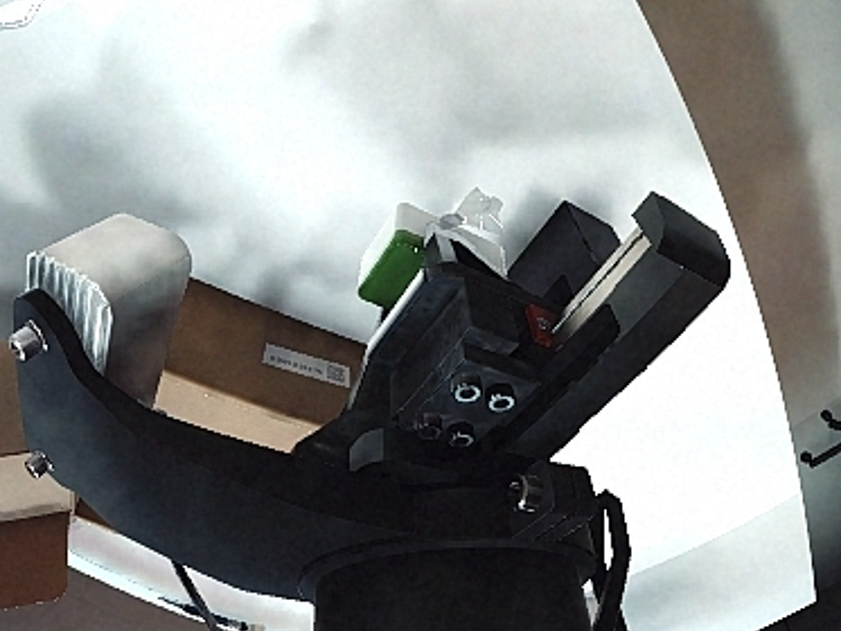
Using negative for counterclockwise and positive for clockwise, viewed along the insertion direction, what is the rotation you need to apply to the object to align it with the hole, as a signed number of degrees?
-7°

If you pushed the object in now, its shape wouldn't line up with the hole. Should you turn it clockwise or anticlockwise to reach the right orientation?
Turn it anticlockwise.

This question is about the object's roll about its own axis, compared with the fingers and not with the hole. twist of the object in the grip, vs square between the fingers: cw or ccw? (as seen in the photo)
cw
